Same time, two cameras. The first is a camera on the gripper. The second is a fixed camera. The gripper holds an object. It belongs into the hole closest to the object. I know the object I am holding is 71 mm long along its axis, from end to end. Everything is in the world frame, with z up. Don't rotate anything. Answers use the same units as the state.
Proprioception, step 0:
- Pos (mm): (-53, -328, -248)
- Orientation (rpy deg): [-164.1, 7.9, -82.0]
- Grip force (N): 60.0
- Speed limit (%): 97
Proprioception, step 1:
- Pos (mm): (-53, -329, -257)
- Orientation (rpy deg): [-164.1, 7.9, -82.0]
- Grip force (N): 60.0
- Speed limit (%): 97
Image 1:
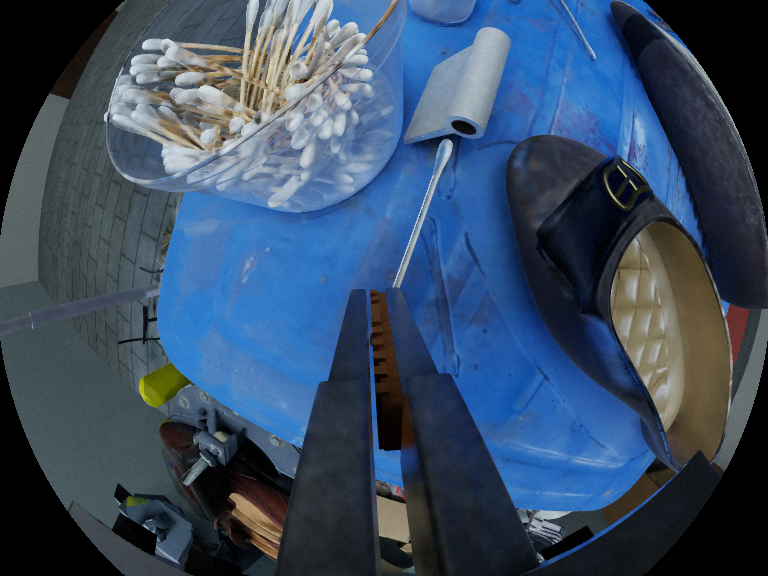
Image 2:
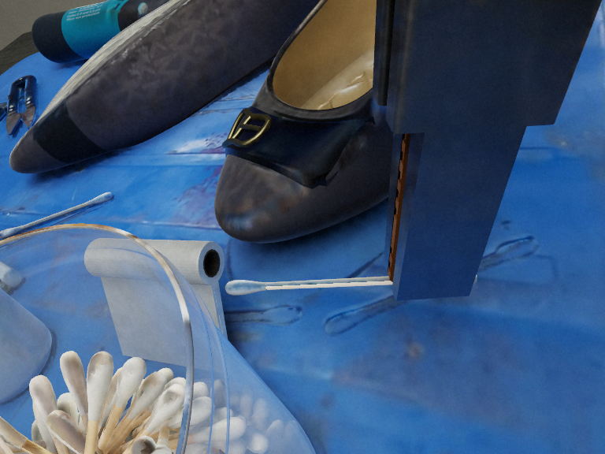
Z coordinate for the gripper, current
-257

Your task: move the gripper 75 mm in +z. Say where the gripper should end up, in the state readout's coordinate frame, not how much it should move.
(-53, -329, -182)
